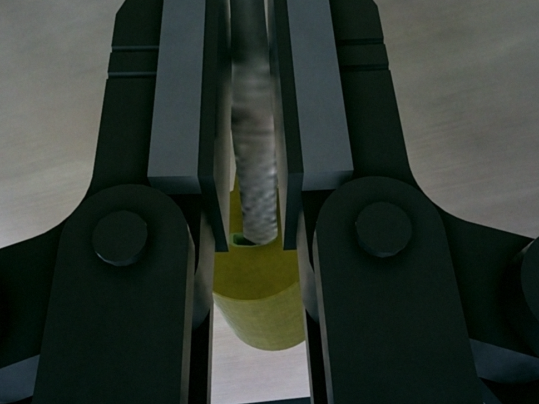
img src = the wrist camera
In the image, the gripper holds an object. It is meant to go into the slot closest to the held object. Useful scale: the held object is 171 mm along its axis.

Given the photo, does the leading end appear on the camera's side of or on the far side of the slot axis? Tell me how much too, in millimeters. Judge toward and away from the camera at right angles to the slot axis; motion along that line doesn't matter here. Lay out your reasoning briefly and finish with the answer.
Leading end at [260, 242], slot at [252, 239]
Gap along the axis ≈ 2.3 mm
Pushed straight in, it lands at [262, 245]
Its miss has a component of 9.5 px towards the camera
Scale that way ≈ 2.94 px/mm
Offset = 9.5 / 2.94 = 3.2 mm
Answer: 3.2 mm to the camera's side
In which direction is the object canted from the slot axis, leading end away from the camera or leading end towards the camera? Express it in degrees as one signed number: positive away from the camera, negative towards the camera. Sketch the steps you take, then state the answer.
If it were straight, the object would be seen about 29° from end-on
It's seen about 23° from end-on
Its rear end leans 29 - 23 = 6° towards the camera, so its leading end points away from the camera
Answer: 6
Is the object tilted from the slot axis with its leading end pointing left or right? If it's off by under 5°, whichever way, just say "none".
left
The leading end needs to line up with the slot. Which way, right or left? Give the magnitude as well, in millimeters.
2.2 mm left
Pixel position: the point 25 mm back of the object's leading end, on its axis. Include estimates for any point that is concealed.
[258, 202]
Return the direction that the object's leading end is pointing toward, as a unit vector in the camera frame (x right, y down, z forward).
[0.01, 0.47, 0.89]
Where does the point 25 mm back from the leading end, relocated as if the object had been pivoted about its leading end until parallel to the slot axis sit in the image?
[245, 196]
